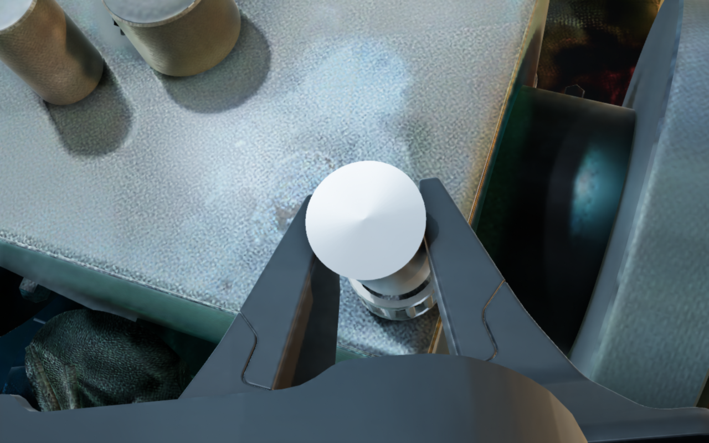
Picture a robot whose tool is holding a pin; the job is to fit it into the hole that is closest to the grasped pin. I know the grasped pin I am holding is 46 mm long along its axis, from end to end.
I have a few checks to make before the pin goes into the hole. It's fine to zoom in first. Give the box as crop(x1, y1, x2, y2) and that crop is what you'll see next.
crop(290, 120, 530, 360)
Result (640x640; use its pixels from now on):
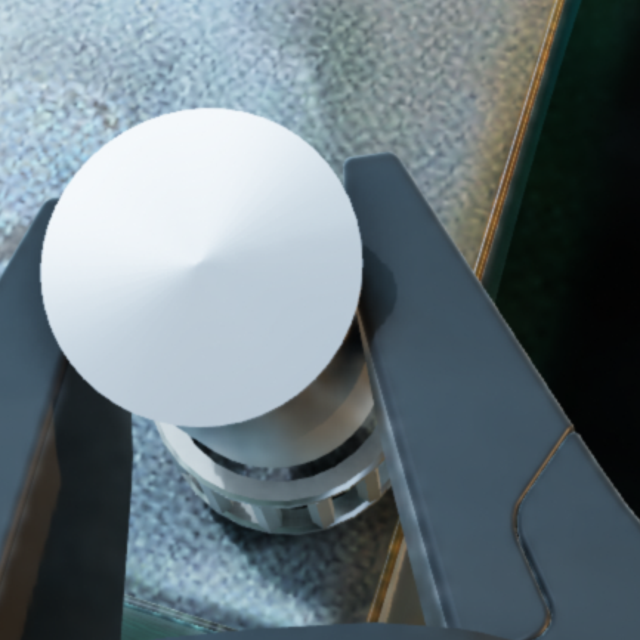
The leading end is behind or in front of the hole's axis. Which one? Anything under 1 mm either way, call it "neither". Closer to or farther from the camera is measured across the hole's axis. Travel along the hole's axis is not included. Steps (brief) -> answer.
Leading end at (273, 357), hole at (279, 372)
Gap along the axis ≈ 6.0 mm
Pushed straight in, it lands at (279, 375)
Its miss has a component of 3.1 px toward the viewer
Scale that way ≈ 10.44 px/mm
Offset = 3.1 / 10.44 = 0.3 mm
So: neither
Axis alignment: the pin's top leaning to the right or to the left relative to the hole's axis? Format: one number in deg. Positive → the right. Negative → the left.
-4
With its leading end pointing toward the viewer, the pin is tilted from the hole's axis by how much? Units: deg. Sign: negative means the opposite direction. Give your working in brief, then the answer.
If it were straight, the pin would be seen about 18° from end-on
It's seen about 10° from end-on
Its top leans 18 - 10 = 8° toward the viewer, so its leading end points away from the viewer
So: -8
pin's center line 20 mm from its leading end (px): (246, 322)
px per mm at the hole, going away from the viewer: 10.4
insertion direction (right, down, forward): [0.14, 0.33, 0.93]
